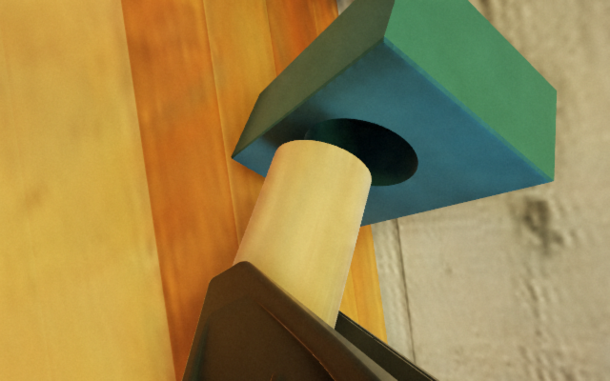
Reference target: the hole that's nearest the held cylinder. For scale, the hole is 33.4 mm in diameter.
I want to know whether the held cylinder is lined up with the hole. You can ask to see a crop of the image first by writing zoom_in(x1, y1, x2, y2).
zoom_in(210, 100, 470, 360)
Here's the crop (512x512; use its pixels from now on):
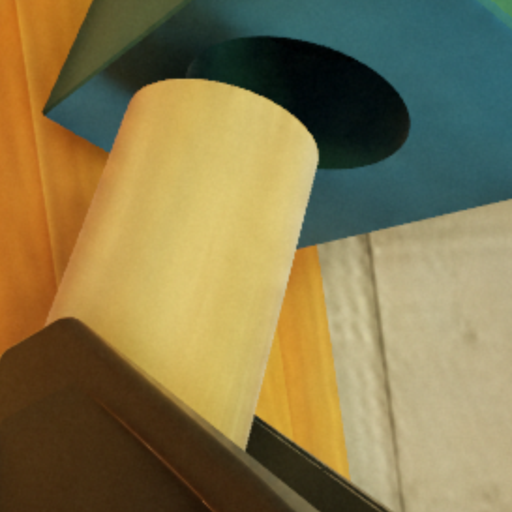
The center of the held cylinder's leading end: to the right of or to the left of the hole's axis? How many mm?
9 mm left
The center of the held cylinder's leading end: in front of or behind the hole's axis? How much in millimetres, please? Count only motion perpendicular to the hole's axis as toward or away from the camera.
2 mm behind
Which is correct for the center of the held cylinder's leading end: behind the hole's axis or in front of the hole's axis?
behind
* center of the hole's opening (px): (293, 110)
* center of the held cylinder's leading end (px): (222, 133)
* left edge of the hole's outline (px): (185, 77)
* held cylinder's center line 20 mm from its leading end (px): (183, 257)
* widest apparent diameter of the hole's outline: 229 px
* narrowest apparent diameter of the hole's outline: 124 px
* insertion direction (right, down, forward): [0.29, -0.86, 0.42]
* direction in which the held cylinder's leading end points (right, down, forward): [0.29, -0.87, 0.41]
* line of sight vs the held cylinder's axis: 62.0 degrees
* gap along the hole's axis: 6 mm
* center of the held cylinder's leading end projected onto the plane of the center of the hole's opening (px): (233, 100)
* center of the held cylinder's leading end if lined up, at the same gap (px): (284, 144)
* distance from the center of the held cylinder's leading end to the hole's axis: 9 mm
